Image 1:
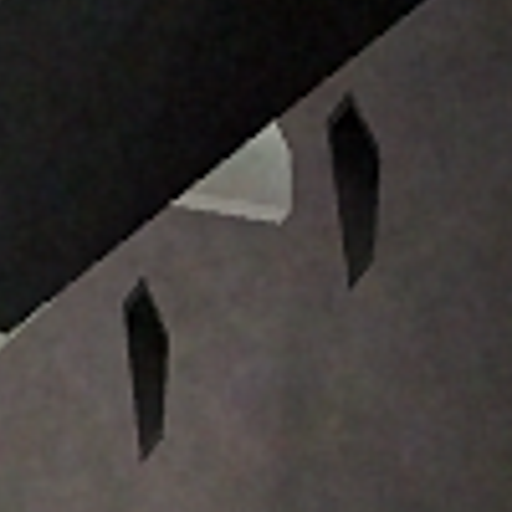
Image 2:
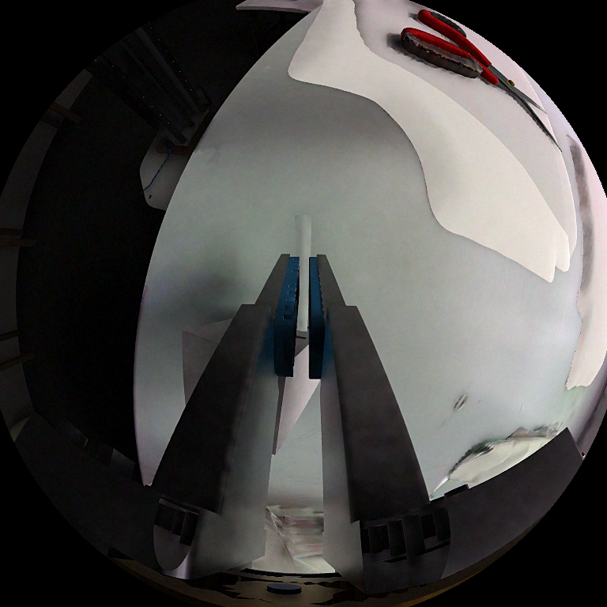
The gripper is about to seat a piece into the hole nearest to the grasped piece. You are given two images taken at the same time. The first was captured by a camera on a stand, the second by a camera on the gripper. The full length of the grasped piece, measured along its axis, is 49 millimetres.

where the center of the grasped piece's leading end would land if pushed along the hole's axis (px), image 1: [330, 172]
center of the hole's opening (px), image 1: [358, 181]
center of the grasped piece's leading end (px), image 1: [281, 165]
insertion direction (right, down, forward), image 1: [0.85, 0.12, 0.52]
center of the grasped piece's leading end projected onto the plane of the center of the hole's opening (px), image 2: [300, 336]
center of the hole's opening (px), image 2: [296, 336]

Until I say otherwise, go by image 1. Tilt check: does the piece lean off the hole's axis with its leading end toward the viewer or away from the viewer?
away

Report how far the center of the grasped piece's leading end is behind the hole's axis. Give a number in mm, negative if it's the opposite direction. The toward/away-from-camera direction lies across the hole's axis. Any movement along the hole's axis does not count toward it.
2.6
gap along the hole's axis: 2.6 mm
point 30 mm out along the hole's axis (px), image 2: [306, 266]
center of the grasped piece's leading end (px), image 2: [301, 330]
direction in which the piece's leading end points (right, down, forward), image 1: [0.72, 0.12, 0.68]

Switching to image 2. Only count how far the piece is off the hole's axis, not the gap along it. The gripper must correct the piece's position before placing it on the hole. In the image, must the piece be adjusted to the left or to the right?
To the left

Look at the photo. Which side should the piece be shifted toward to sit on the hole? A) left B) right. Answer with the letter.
A
